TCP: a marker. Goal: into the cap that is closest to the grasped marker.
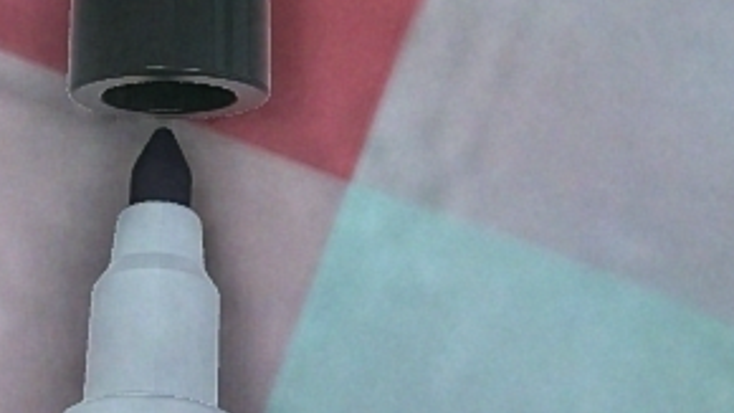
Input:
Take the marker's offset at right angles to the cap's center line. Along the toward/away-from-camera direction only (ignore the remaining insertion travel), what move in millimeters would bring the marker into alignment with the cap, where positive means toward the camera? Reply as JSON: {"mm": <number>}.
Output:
{"mm": 7.1}

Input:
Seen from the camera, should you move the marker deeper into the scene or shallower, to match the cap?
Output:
Shallower

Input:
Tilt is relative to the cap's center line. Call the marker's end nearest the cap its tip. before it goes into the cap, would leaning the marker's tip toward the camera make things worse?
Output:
no

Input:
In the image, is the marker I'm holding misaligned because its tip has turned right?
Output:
Yes

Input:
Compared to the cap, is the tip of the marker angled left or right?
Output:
Right.
